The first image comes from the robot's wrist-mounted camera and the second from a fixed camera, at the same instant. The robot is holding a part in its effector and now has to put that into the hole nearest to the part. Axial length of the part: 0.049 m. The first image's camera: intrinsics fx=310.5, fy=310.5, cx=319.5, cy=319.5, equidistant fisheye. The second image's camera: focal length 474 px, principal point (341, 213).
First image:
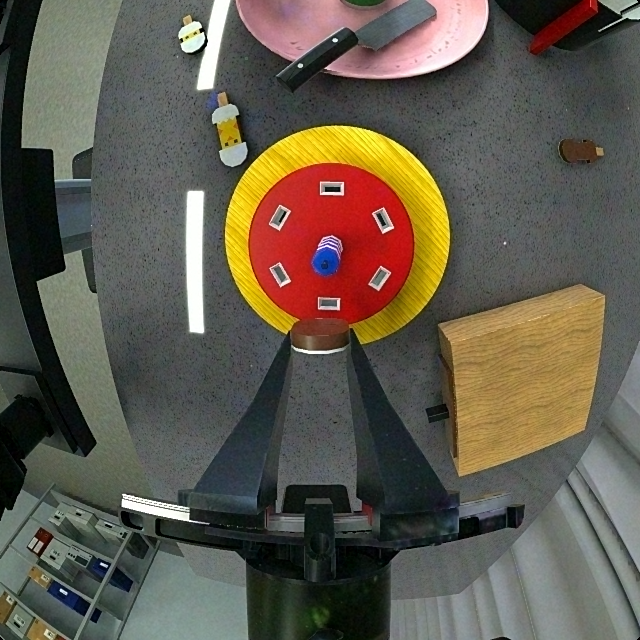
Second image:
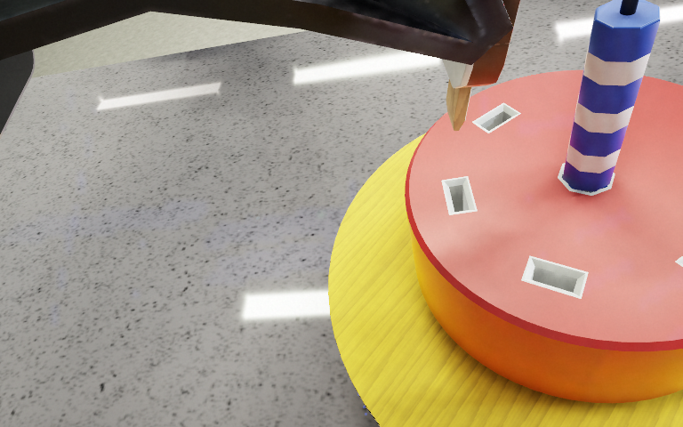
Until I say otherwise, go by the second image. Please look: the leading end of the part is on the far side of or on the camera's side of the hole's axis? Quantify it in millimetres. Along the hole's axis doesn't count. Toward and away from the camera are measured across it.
far side, 2 mm

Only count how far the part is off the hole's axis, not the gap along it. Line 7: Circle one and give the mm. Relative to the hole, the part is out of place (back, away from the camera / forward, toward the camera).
Back, away from the camera, 2 mm

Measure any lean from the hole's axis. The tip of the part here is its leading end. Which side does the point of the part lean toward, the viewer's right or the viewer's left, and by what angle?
The viewer's left, 9°

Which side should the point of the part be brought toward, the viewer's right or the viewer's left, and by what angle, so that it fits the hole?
The viewer's right, 9°

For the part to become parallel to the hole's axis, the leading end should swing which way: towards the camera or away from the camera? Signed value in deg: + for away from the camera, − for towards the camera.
0

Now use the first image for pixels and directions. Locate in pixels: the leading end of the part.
(323, 319)

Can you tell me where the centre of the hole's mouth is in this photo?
(328, 303)

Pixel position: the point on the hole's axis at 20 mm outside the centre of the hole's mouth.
(327, 314)

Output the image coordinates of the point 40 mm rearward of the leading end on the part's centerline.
(319, 338)

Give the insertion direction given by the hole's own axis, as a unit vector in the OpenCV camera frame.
[0.07, -0.36, 0.93]

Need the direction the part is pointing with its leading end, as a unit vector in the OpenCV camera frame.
[0.04, -0.21, 0.98]

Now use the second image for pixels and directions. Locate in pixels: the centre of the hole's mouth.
(458, 195)

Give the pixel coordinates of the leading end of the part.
(453, 122)

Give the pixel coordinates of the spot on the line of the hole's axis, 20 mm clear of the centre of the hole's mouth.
(457, 145)

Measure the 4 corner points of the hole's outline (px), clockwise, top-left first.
(445, 182), (464, 179), (472, 208), (452, 211)

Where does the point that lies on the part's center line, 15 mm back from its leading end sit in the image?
(461, 72)

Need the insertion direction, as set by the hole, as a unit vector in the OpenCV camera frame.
[0.20, 0.63, 0.75]

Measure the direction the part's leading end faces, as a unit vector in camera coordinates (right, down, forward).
[0.05, 0.62, 0.78]

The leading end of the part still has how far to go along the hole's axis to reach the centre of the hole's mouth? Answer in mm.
27 mm

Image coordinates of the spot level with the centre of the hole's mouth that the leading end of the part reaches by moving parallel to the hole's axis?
(455, 190)

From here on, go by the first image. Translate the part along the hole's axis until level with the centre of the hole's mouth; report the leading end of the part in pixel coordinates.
(325, 304)
